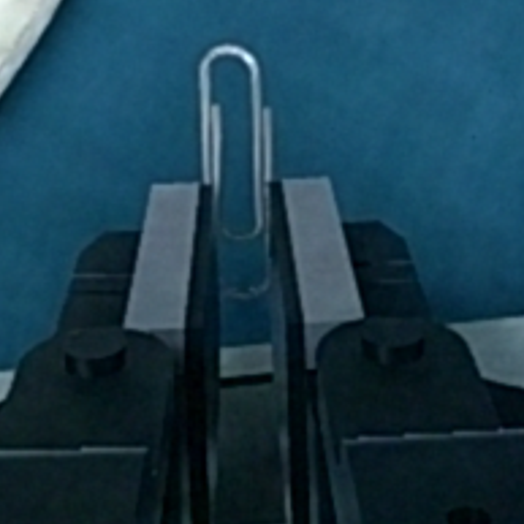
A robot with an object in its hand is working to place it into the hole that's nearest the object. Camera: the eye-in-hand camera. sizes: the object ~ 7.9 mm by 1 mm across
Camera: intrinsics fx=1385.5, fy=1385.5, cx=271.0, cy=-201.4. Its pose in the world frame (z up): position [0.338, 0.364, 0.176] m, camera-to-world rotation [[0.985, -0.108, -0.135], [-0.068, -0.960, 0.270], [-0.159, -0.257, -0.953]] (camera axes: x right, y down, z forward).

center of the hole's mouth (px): [235, 381]
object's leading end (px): [242, 299]
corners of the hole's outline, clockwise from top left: [197, 380], [276, 371], [274, 382], [193, 391]
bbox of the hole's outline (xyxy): [193, 371, 276, 391]
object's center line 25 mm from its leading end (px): [234, 77]
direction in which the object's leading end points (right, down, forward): [0.03, 1.00, 0.09]
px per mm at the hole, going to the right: 8.8
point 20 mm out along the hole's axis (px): [206, 214]
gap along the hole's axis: 12 mm
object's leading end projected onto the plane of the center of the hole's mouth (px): [259, 398]

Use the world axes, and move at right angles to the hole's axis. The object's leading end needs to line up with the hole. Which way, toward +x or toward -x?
-x

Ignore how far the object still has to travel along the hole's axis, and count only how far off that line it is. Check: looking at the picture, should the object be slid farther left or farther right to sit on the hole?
Farther left

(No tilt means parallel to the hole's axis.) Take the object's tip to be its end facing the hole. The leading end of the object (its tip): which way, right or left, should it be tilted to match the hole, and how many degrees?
Right, 8°

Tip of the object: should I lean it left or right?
Right.

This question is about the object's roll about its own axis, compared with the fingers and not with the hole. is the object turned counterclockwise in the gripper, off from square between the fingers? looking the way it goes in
no

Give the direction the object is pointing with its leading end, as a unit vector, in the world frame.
[-0.09, -0.93, -0.35]

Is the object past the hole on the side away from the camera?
No

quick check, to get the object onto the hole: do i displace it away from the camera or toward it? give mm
away from the camera, 5 mm

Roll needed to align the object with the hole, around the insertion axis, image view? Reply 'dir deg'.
ccw 9

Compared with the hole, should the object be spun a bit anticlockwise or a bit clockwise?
anticlockwise

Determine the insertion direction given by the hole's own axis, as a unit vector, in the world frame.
[0.04, -0.93, -0.37]
